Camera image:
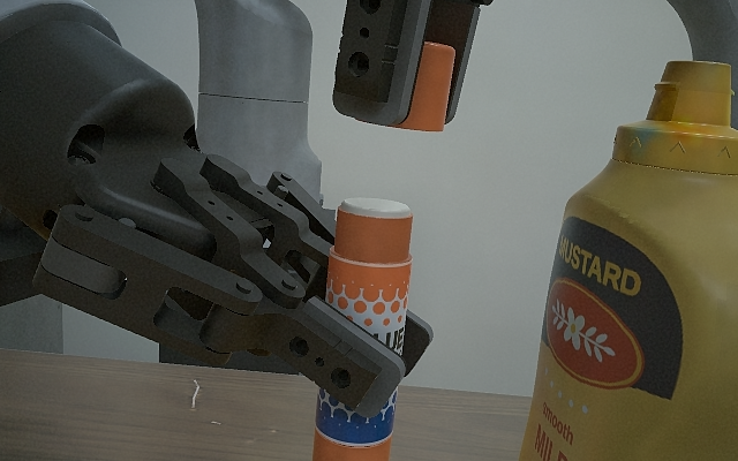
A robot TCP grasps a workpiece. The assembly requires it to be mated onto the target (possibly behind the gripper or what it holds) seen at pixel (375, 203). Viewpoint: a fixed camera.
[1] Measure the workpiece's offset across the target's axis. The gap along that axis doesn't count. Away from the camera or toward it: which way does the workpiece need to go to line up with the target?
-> away

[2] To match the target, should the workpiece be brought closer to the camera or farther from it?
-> Farther

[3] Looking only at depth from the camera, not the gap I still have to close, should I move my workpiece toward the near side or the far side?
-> Toward the far side.

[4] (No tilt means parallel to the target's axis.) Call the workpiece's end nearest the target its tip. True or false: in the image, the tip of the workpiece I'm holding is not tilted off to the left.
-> False

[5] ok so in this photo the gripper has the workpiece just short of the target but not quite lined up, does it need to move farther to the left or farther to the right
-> farther to the left

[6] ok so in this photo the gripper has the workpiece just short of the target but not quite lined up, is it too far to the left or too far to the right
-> too far to the right

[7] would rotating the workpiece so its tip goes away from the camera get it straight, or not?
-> no

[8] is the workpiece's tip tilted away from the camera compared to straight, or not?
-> yes
